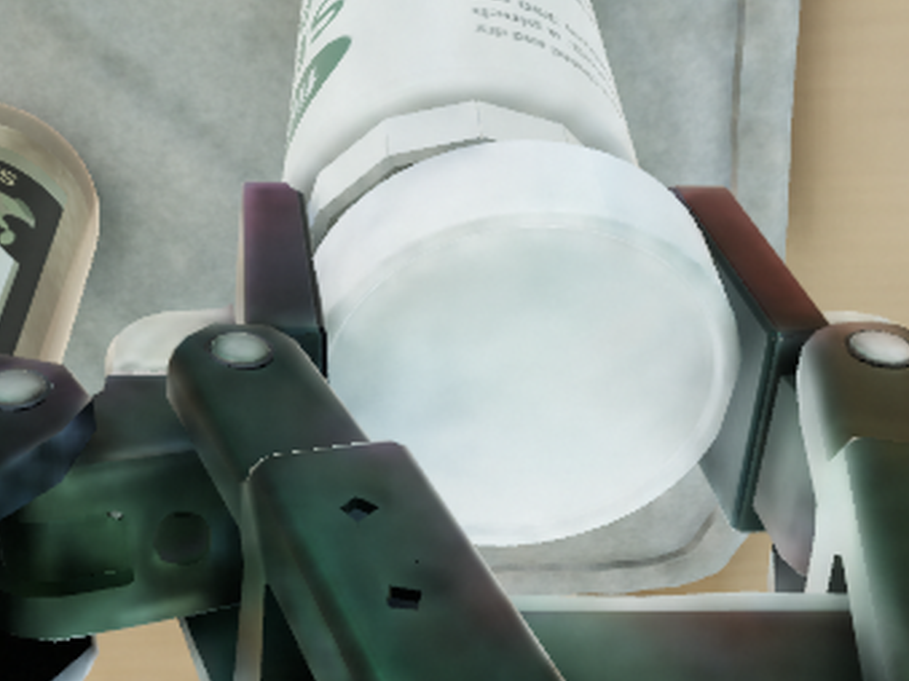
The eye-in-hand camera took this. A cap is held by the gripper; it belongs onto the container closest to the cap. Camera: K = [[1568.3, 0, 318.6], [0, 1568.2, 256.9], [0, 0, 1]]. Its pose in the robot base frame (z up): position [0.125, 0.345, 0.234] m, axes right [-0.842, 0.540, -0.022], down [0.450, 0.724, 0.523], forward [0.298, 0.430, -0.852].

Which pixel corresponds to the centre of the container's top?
(466, 293)

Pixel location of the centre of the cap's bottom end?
(504, 315)

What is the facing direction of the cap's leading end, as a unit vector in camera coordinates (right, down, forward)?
[-0.05, -0.58, 0.81]

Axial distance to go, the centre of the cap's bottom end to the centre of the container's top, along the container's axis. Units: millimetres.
5 mm

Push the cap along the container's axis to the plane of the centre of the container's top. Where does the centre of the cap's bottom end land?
(501, 288)

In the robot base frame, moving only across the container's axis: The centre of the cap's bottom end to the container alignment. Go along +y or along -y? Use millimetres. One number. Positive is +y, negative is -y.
-1

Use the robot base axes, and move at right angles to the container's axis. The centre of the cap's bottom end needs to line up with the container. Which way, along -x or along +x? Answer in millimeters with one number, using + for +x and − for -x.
3

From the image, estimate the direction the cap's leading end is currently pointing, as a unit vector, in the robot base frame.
[0.02, -0.10, -0.99]

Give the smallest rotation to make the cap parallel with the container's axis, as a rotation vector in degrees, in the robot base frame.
[6, 1, 0]

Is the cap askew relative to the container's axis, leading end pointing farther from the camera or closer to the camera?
Closer

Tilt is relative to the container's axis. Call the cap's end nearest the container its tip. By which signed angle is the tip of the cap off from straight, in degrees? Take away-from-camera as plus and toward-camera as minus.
-5°
